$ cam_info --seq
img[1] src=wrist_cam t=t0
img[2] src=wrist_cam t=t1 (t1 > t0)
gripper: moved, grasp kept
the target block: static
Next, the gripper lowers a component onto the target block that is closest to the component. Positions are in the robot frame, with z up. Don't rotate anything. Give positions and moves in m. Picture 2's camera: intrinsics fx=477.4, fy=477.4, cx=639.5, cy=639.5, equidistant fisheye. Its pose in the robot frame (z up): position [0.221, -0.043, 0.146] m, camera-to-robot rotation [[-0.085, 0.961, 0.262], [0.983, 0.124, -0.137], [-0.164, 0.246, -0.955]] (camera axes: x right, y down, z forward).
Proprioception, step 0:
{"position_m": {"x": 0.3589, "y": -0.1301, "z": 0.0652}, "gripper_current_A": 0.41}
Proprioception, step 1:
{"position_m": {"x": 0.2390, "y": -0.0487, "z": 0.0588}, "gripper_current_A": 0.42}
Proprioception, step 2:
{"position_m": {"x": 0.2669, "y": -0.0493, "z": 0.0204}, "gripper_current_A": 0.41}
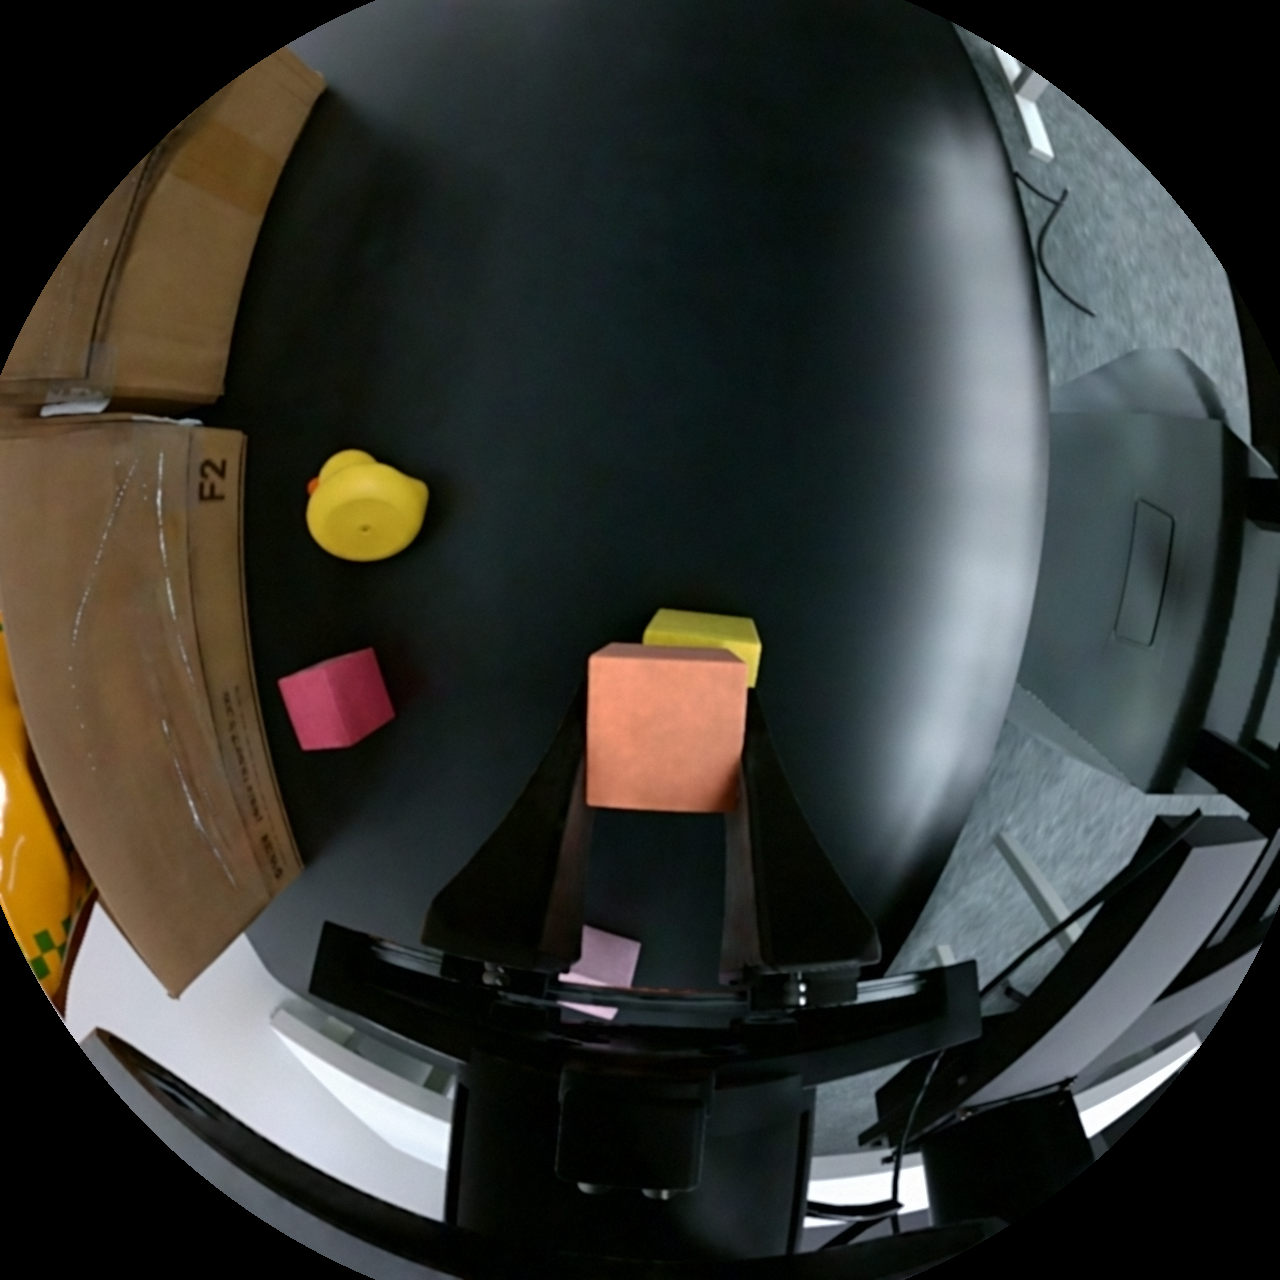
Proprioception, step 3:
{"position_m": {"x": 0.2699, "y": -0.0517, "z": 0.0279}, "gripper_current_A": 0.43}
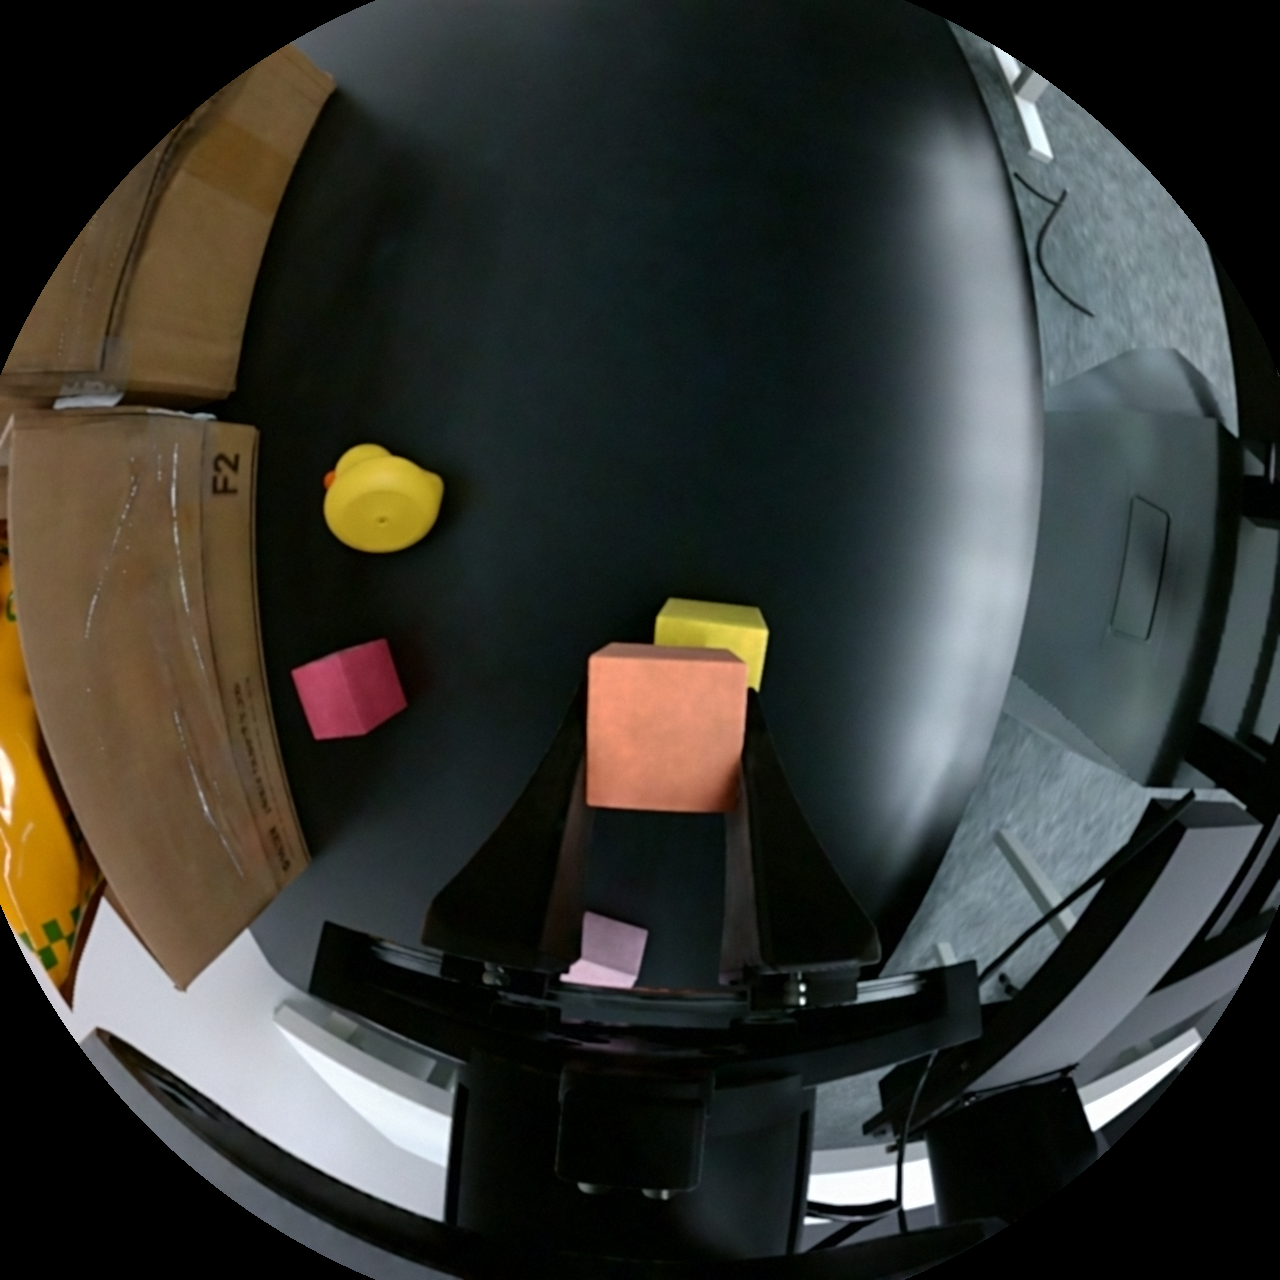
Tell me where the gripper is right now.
{"x": 0.2699, "y": -0.0517, "z": 0.0279}

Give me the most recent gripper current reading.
0.43 A
